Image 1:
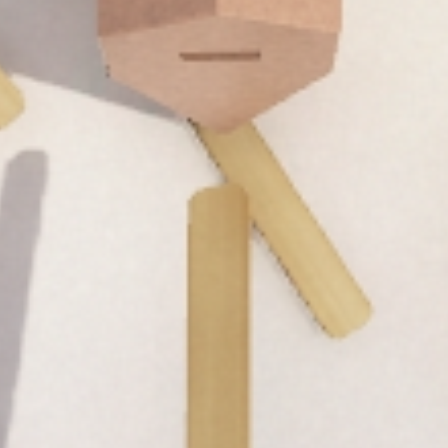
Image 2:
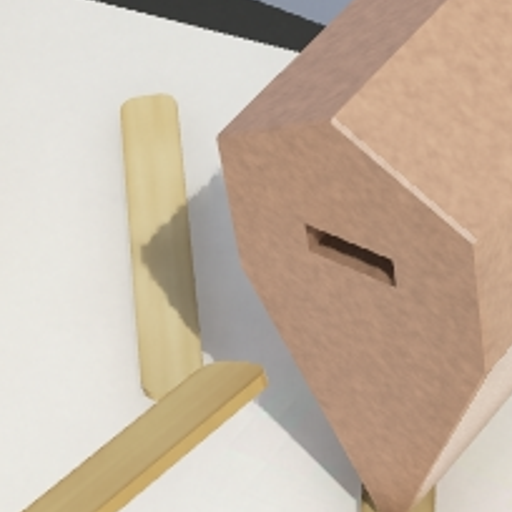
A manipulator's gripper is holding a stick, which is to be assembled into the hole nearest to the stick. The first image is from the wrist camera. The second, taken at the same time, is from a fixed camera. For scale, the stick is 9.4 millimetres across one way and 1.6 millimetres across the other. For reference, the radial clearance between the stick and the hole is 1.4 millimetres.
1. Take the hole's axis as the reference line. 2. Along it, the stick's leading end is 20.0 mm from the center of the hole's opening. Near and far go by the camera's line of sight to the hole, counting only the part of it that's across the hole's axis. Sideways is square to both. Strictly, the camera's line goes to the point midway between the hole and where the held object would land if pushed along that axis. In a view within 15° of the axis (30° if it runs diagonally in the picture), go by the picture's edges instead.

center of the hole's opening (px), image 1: [219, 56]
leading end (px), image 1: [219, 187]
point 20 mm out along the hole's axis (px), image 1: [220, 187]
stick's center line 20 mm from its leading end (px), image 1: [218, 314]
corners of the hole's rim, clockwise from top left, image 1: [178, 52], [260, 51], [260, 59], [180, 61]
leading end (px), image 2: [243, 368]
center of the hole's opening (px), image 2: [350, 255]
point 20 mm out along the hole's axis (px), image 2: [245, 369]
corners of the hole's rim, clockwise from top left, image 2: [304, 223], [392, 260], [396, 287], [309, 250]
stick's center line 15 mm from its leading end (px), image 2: [156, 440]
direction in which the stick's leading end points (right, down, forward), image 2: [0.61, -0.51, 0.61]
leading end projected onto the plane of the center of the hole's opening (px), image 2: [349, 254]
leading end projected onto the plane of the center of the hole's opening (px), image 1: [218, 56]
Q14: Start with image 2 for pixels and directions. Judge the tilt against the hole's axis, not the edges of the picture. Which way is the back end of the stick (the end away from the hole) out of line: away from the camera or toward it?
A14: Toward it
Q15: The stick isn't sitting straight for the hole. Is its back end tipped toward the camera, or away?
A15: Toward
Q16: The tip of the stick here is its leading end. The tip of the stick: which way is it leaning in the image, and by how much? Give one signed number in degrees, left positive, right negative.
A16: -6°
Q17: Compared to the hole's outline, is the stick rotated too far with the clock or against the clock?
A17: against
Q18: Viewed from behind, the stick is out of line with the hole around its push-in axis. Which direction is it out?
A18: Counterclockwise
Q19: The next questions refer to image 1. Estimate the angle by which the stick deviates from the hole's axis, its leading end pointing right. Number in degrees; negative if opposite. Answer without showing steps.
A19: 1
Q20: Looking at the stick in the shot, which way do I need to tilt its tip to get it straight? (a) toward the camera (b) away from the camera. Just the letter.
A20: a
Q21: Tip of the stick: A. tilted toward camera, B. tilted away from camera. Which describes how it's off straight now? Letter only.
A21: B
